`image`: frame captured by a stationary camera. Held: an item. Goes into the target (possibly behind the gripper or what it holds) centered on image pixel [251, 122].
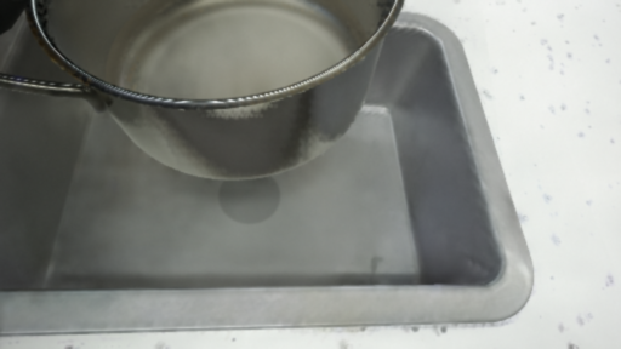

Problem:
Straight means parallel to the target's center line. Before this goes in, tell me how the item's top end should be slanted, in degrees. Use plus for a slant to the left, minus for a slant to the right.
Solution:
-8°
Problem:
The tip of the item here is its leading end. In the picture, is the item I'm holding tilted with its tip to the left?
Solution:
No
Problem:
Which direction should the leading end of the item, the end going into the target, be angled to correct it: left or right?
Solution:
left
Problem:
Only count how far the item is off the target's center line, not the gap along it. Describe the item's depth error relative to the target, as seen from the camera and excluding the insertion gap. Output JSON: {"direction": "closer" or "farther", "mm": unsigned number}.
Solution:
{"direction": "farther", "mm": 19.8}
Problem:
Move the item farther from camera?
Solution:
No
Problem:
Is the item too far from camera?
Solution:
Yes
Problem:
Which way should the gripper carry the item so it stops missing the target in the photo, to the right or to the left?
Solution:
It should carry it to the right.
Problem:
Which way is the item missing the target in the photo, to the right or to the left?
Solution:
It's missing it to the left.
